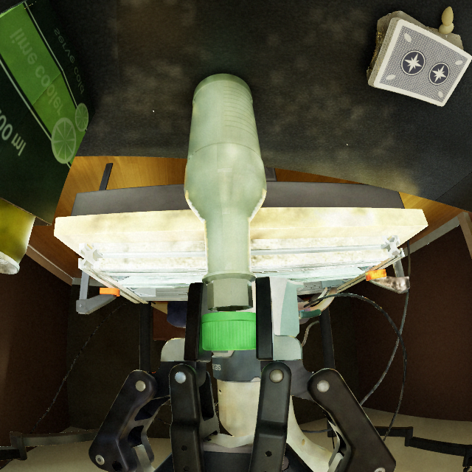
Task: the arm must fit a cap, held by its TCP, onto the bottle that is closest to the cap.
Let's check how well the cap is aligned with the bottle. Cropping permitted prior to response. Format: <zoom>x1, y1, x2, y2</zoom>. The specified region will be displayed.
<zoom>180, 270, 280, 370</zoom>
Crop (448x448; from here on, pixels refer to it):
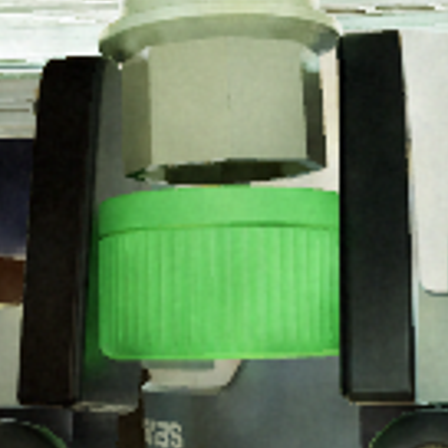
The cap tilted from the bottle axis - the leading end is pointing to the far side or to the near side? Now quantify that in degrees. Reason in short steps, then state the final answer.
If it were straight, the cap would be seen about 84° from end-on
It's seen about 82° from end-on
Its tail end leans 84 - 82 = 2° to the near side, so its leading end points to the far side
Final answer: Far side, 2 degrees
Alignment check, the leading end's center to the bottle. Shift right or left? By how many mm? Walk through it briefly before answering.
Leading end at (228, 205), bottle at (226, 173)
Gap along the axis ≈ 3.6 mm
Pushed straight on, it lands at (226, 170)
Its miss has a component of 0.3 px left
Scale that way ≈ 9.71 px/mm
Offset = 0.3 / 9.71 = 0.0 mm
Final answer: 0.0 mm
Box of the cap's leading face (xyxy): [99, 185, 356, 221]
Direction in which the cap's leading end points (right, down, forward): [-0.03, -0.89, 0.45]
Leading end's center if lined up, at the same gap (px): (228, 207)
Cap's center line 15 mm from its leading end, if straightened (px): (235, 351)
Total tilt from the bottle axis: 3 degrees
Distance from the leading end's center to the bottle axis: 2.0 mm
